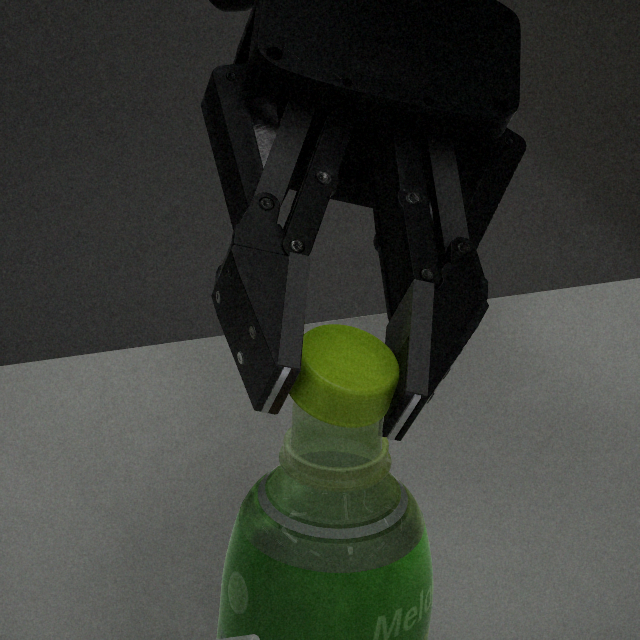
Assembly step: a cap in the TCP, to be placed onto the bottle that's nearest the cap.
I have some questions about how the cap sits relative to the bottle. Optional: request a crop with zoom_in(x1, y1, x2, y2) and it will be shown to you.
zoom_in(270, 300, 450, 480)
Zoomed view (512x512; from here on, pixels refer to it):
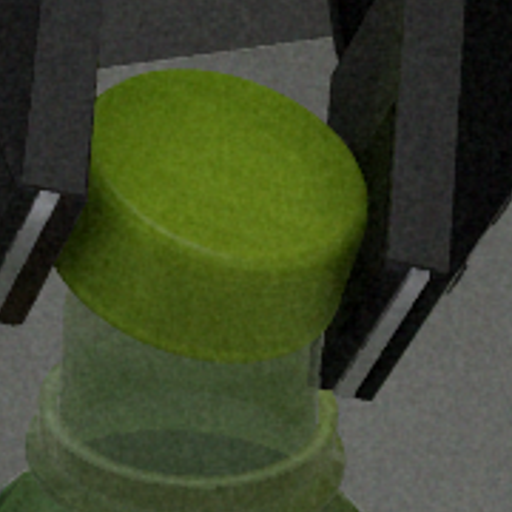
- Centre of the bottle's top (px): (194, 313)
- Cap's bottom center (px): (192, 255)
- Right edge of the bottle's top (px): (326, 321)
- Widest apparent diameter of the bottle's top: 262 px
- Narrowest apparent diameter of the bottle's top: 135 px
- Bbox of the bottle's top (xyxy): [62, 246, 324, 383]
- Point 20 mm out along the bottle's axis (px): (205, 134)
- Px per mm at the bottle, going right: 10.2
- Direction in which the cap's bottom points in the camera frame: [-0.26, 0.75, 0.61]
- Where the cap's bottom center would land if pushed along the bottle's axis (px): (188, 312)

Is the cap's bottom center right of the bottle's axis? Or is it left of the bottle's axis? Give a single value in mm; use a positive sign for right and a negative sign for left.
-0.5

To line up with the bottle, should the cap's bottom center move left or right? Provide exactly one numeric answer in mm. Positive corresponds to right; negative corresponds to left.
0.5

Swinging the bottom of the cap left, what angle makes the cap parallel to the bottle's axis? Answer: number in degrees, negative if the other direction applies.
-13

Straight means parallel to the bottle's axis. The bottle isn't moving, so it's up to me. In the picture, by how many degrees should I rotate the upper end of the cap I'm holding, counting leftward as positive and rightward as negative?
13°

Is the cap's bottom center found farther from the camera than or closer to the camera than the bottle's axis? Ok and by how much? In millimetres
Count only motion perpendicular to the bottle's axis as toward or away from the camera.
0.0 mm

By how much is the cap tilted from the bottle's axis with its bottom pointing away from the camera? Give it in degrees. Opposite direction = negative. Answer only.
10

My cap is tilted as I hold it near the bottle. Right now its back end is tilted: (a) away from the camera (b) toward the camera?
b
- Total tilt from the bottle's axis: 16°
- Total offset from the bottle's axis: 0.5 mm
